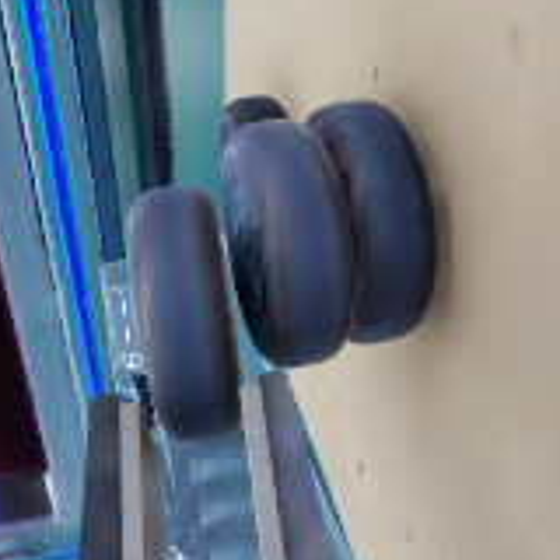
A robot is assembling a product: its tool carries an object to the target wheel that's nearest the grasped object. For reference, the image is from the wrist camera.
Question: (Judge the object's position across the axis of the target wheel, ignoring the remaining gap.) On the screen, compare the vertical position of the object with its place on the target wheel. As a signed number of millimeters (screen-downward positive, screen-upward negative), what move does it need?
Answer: -9 mm
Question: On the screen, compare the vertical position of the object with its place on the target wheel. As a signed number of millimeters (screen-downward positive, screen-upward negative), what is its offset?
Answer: +9 mm
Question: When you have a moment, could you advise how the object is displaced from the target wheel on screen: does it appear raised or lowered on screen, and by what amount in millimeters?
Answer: Lowered, 9 mm
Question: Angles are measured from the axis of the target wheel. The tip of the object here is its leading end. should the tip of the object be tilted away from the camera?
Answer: yes
